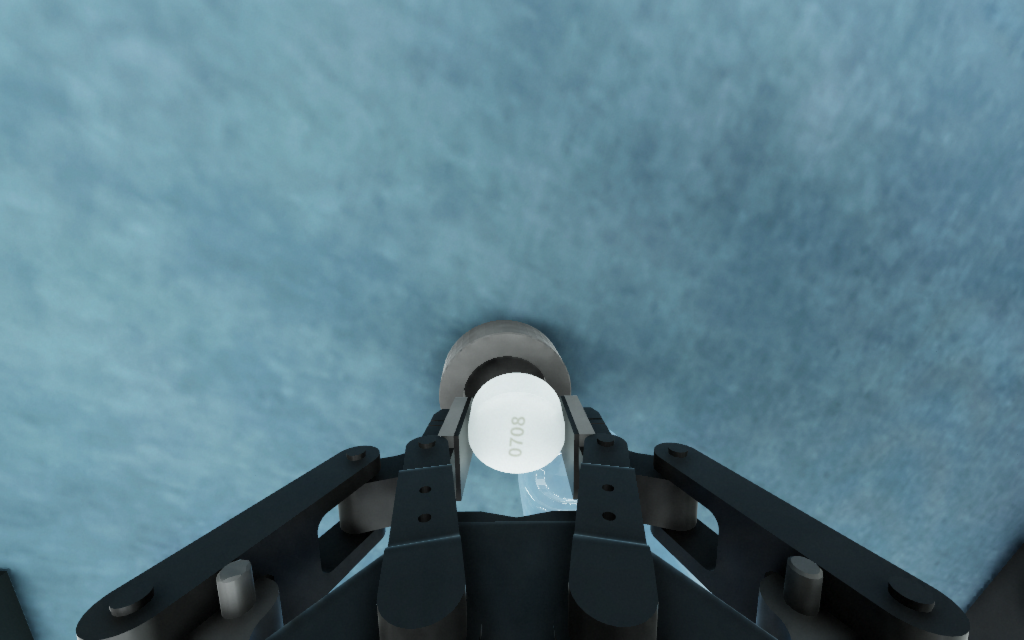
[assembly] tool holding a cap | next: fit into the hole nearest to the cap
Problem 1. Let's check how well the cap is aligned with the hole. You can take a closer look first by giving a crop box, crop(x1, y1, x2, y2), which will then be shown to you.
crop(430, 300, 640, 510)
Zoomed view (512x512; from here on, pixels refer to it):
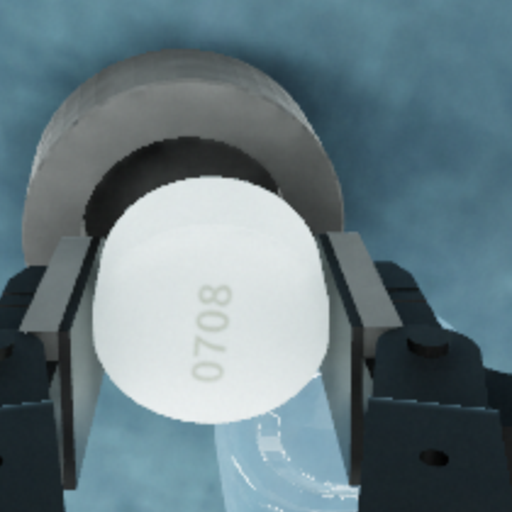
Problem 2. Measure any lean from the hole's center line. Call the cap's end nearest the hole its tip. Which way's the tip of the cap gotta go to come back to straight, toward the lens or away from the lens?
Away
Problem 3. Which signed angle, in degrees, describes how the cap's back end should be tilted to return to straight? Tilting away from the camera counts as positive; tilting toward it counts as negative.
-5°
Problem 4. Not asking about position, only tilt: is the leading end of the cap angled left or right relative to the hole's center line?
Right
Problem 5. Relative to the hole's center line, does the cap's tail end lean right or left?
Left
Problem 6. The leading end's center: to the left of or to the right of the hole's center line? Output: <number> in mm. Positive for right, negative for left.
3.1
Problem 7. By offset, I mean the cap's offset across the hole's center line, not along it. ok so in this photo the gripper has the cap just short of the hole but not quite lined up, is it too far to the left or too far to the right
too far to the right
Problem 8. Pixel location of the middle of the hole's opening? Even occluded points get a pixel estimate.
[185, 234]
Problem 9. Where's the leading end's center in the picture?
[210, 268]
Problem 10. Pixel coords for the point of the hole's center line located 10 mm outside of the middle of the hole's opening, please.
[190, 261]
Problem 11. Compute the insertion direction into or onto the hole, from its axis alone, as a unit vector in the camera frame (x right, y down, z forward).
[-0.09, -0.27, 0.96]
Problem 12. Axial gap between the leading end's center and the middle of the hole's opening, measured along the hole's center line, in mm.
13.0 mm
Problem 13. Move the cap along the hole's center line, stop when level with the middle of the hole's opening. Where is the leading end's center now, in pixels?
[203, 232]
